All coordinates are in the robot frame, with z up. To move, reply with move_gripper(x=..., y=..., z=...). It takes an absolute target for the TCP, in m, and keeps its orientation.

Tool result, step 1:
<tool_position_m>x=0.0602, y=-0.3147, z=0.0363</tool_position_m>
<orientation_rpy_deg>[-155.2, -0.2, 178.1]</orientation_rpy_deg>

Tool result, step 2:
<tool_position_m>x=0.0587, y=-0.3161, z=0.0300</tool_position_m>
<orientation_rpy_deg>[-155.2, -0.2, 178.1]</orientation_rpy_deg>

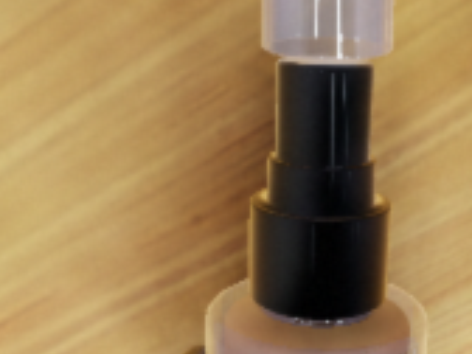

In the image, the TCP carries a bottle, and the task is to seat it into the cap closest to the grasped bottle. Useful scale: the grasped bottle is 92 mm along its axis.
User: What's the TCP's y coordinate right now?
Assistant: -0.3161 m

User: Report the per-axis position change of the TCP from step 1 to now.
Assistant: x=-0.0015, y=-0.0014, z=-0.0063

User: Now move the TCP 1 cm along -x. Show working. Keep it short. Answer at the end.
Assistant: Now at x=0.0587, y=-0.3161, z=0.0300
Move by x=-0.0100, y=0.0000, z=0.0000
x: 0.0587 - 0.0100 = 0.0487
y: -0.3161 + 0.0000 = -0.3161
z: 0.0300 + 0.0000 = 0.0300
Answer: move_gripper(x=0.0487, y=-0.3161, z=0.0300)
